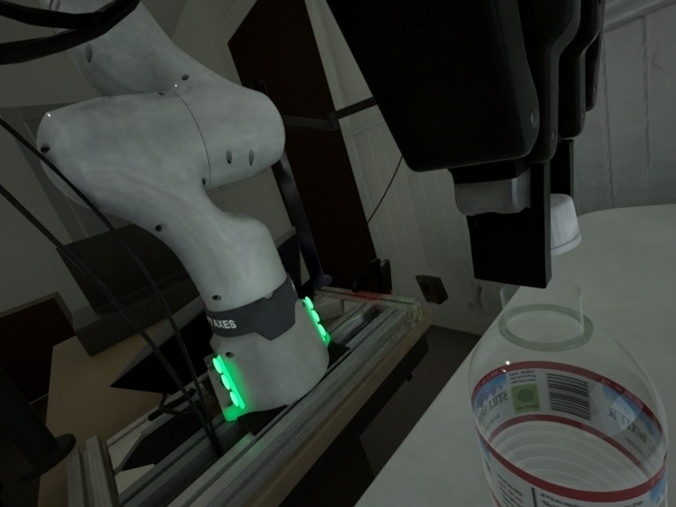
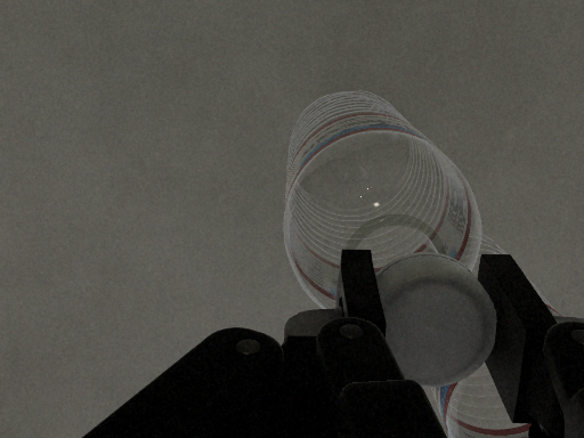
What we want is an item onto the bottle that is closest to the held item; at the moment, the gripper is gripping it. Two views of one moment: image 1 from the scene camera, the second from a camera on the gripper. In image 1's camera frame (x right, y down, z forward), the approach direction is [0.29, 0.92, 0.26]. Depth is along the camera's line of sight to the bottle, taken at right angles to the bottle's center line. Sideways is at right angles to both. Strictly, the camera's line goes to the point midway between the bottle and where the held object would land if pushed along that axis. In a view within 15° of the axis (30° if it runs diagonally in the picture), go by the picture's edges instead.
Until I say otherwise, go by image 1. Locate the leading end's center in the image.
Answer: (531, 245)
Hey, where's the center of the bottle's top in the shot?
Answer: (541, 323)
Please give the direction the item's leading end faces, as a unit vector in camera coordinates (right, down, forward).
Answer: [0.35, 0.91, 0.21]
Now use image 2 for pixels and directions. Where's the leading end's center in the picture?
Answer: (422, 308)
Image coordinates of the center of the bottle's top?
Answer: (394, 266)
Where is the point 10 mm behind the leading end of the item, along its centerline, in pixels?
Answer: (430, 323)
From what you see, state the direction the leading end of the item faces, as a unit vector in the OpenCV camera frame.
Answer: [0.01, -0.20, 0.98]
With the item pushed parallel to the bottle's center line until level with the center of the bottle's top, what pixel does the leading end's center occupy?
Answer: (403, 264)
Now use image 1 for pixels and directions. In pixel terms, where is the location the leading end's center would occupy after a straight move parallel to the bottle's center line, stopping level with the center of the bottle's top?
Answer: (541, 319)
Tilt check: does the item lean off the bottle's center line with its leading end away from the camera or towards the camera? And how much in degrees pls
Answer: towards, 1°
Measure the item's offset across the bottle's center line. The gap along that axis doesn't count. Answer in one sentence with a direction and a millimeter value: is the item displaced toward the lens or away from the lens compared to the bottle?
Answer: It is displaced 2 mm away from the lens.
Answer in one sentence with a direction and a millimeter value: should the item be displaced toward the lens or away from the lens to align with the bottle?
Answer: It should be displaced 2 mm toward the lens.
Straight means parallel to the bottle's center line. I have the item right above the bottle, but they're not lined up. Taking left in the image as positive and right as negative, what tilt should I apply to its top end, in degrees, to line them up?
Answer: -5°
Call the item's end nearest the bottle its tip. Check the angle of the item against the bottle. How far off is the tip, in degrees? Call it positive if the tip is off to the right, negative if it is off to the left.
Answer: +5°
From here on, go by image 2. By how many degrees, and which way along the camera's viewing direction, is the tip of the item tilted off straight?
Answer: 4° away from the camera
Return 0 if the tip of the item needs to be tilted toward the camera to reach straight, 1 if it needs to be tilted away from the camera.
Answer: 0
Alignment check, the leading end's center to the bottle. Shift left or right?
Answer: left
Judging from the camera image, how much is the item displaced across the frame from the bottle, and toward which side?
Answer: 2 mm toward the right
